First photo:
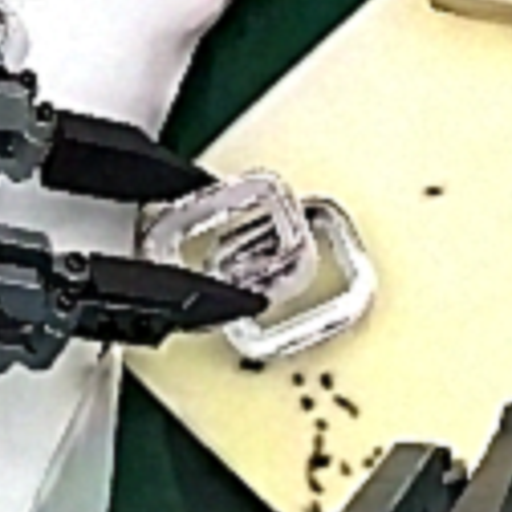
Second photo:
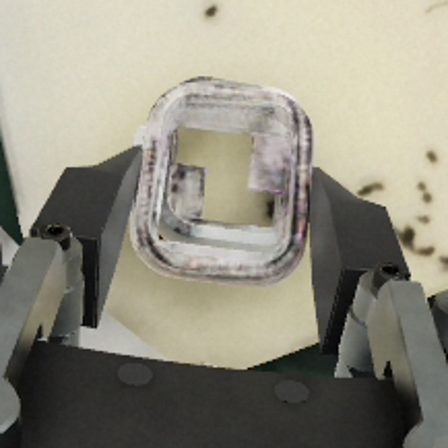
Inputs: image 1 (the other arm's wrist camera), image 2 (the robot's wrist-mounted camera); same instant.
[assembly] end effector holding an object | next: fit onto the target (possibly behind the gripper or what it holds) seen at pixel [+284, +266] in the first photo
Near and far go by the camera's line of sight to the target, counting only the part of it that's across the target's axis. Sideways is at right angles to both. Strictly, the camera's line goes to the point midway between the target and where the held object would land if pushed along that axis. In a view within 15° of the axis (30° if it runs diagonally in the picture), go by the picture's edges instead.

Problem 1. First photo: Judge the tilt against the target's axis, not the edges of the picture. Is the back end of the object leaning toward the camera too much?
No
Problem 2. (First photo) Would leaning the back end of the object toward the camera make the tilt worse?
No
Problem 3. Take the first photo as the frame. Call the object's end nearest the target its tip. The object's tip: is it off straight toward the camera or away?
Toward, by 7°.
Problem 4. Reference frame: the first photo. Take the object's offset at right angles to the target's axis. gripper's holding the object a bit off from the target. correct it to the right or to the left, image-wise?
to the right
